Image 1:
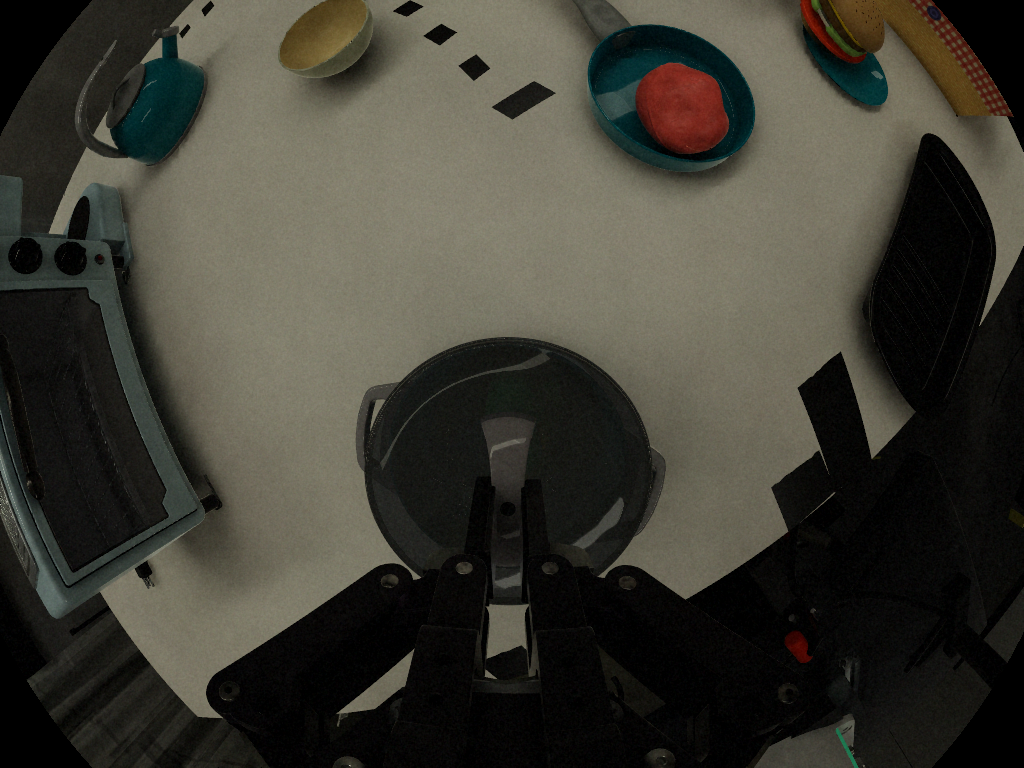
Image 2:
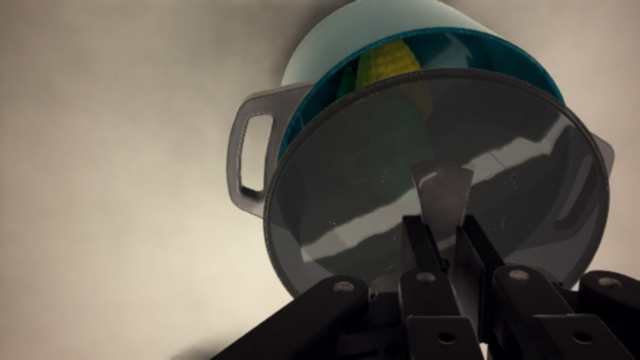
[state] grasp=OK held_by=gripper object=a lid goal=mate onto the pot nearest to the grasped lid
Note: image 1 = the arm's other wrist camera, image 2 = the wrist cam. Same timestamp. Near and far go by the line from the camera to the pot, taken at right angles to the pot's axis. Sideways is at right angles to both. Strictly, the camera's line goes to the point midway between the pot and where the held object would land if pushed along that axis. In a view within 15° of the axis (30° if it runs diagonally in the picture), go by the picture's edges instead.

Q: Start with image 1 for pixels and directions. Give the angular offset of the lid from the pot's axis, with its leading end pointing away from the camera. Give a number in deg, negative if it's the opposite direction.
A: 3
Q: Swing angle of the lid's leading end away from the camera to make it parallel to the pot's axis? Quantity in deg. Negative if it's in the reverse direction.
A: -3
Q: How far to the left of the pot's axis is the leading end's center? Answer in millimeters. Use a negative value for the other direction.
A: -3.9
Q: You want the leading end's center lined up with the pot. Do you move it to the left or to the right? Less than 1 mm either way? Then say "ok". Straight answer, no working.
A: Left
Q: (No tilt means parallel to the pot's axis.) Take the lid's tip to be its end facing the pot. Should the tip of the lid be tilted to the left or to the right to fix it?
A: The tip should be tilted to the right.
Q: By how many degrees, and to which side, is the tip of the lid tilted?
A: 5° to the left
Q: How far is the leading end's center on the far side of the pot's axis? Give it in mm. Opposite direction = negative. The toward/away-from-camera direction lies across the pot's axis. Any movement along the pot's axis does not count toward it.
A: -4.6
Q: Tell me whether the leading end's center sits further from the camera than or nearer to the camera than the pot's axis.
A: Nearer
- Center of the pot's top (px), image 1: [504, 468]
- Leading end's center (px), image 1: [508, 486]
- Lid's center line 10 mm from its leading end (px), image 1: [508, 497]
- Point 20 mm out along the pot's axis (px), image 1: [498, 486]
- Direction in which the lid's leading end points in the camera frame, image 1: [0.00, -0.14, 0.99]
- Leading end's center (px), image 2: [431, 227]
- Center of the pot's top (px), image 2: [425, 178]
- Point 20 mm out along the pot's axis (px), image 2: [440, 206]
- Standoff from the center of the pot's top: 27.4 mm
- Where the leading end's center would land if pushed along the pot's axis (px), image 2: [412, 186]
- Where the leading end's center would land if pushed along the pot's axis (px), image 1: [515, 461]
